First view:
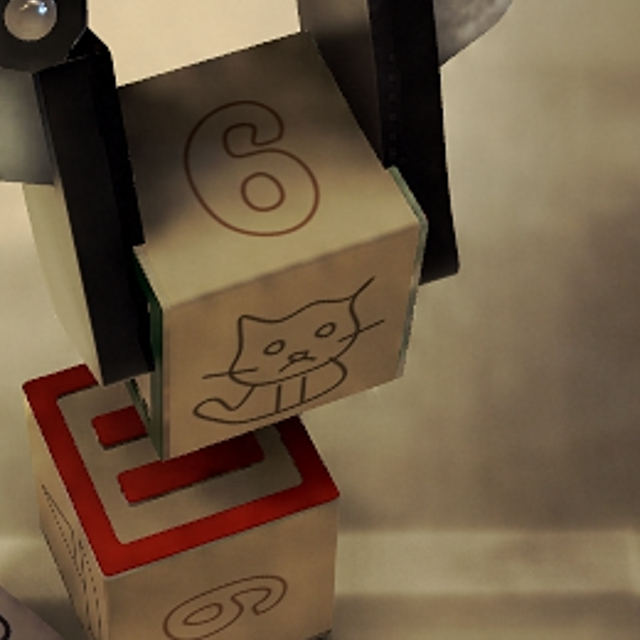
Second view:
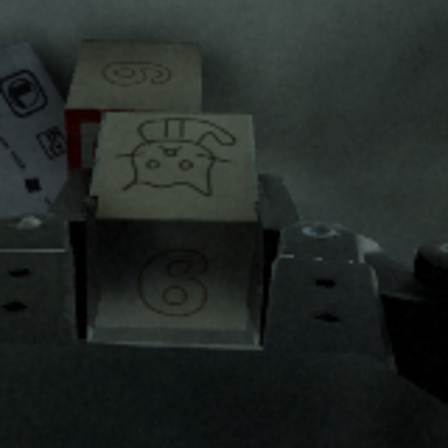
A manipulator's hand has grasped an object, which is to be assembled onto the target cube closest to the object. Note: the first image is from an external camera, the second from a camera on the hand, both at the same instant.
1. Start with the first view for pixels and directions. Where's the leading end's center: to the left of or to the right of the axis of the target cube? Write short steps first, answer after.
Leading end at (233, 321), target cube at (177, 437)
Gap along the axis ≈ 8.9 mm
Pushed straight on, it lands at (233, 368)
Its miss has a component of 58.3 px to the right
Scale that way ≈ 8.44 px/mm
Offset = 58.3 / 8.44 = 6.9 mm
=> right

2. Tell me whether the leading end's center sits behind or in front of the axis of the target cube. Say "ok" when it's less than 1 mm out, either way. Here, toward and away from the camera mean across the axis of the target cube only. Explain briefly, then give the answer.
The first view: leading end at (233, 321), target cube at (177, 437)
The second view: leading end at (176, 167), target cube at (132, 167)
Let g be the gap along the axis, d the offset away from the first view's camera, and s the offset to the right in the first view
s ≈ 6.9 mm
In the first view it looks 13.1 mm out along the axis: 0.58 g + 0.81 d - 0.02 s = 13.1
In the second view it looks -0.9 mm out along the axis: 0.6 g - 0.77 d + 0.2 s = -0.9
Solving: g = 8.9 mm, d = 9.9 mm
=> behind

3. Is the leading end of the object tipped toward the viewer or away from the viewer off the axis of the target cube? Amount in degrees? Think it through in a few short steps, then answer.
Leading end at (233, 321)
30 mm back along its center line: (241, 160)
If it were straight, that would be at (231, 145)
The difference has a component of 15.3 px toward the viewer
At about 6.91 px/mm, that's 15.3 / 6.91 = 2.2 mm
Its rear end leans asin(2.2 / 30) = 4° that way, so its leading end points away from the viewer
=> away, 4°

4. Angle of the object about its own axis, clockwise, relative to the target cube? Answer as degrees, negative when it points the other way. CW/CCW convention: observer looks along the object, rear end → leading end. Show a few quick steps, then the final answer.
Across its leading end, its midline runs from (113, 361) to (349, 282)
Matched to the target cube, that would run from (113, 360) to (350, 284)
So it's rolled about 1° anticlockwise
=> -1
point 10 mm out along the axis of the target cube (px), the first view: (175, 385)
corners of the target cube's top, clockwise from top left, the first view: (18, 381), (244, 308), (343, 495), (103, 579)
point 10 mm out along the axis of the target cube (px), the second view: (129, 195)
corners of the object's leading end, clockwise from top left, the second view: (101, 110), (252, 113), (244, 219), (108, 217)
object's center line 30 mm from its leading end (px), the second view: (172, 278)
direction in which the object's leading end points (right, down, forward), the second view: [0.02, -0.61, 0.79]
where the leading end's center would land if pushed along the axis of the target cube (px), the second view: (177, 143)
